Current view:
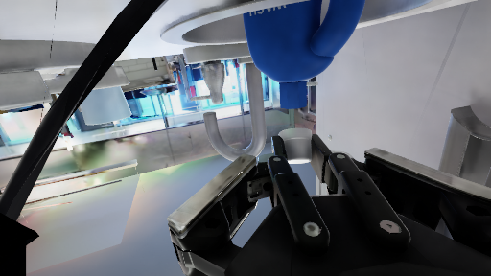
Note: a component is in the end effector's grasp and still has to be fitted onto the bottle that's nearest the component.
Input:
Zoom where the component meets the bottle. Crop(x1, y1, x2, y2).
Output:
crop(250, 90, 350, 190)
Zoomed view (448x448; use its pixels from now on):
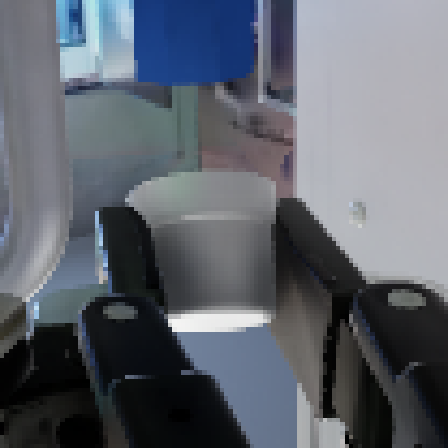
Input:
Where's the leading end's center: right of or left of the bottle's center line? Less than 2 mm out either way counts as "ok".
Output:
ok
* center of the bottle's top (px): (193, 71)
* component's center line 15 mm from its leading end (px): (206, 276)
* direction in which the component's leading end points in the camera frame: [-0.02, -0.96, 0.27]
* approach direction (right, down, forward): [-0.12, -0.93, -0.34]
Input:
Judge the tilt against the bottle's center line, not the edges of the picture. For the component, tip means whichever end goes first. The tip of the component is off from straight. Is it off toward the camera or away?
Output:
away
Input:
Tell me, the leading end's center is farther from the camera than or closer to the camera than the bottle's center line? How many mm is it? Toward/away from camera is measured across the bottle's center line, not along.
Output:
Unclear from this view: probably between 3.0 mm closer and 11.0 mm farther. A closer look or another angle would help.
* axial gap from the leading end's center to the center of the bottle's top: 21.6 mm
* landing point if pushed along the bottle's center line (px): (194, 70)
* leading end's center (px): (199, 192)
